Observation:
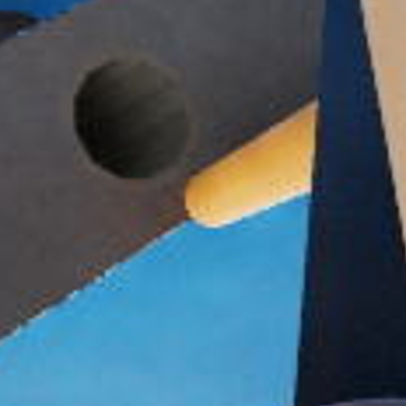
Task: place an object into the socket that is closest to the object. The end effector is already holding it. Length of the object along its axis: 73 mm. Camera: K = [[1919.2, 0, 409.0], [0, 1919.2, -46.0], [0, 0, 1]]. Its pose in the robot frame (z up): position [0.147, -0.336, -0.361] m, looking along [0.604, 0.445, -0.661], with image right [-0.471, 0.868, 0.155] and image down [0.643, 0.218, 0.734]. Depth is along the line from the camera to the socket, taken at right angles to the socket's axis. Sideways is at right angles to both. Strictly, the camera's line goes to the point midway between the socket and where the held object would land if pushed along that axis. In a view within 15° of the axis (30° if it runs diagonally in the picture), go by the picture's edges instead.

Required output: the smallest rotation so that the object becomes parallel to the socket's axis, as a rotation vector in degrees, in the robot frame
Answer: [1, 3, 2]
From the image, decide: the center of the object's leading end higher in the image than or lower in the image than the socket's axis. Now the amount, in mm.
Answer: lower, 7.6 mm
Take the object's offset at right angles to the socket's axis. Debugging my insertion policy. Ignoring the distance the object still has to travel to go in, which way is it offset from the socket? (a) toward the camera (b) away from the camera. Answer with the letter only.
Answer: b
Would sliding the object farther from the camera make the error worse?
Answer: Yes
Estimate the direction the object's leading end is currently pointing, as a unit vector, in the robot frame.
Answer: [0.94, -0.10, -0.32]
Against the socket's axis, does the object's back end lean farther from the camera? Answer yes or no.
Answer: yes
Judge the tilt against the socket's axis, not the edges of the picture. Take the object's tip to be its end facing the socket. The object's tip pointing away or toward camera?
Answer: toward
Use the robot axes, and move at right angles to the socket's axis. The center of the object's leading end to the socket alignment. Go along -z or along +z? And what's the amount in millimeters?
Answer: -z, 4.7 mm
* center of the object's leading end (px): x=205, y=201
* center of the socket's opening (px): x=132, y=118
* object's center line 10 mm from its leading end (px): x=281, y=163
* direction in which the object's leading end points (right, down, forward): [-0.58, 0.35, 0.73]
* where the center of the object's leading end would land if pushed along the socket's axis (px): x=199, y=204
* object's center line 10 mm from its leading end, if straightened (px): x=275, y=168
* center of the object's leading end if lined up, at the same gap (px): x=137, y=115
